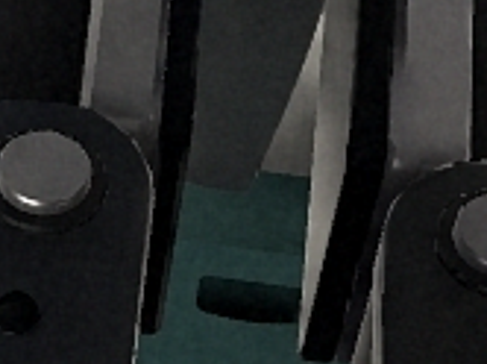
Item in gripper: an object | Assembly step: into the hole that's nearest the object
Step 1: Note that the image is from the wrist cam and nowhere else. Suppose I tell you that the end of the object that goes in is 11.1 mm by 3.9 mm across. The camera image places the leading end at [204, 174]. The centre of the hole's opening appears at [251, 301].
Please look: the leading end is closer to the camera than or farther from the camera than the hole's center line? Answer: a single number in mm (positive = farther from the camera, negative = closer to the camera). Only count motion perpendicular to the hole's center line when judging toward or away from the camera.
5.4

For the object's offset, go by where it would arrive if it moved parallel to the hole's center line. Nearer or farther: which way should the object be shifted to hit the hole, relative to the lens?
Nearer

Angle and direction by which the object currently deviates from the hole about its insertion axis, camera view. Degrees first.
6° clockwise

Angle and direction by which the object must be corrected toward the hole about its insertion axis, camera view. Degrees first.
6° counterclockwise

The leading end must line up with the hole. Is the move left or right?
Right
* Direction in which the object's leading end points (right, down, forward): [-0.04, 0.39, 0.92]
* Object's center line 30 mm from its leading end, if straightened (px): [230, 63]
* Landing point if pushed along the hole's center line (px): [190, 233]
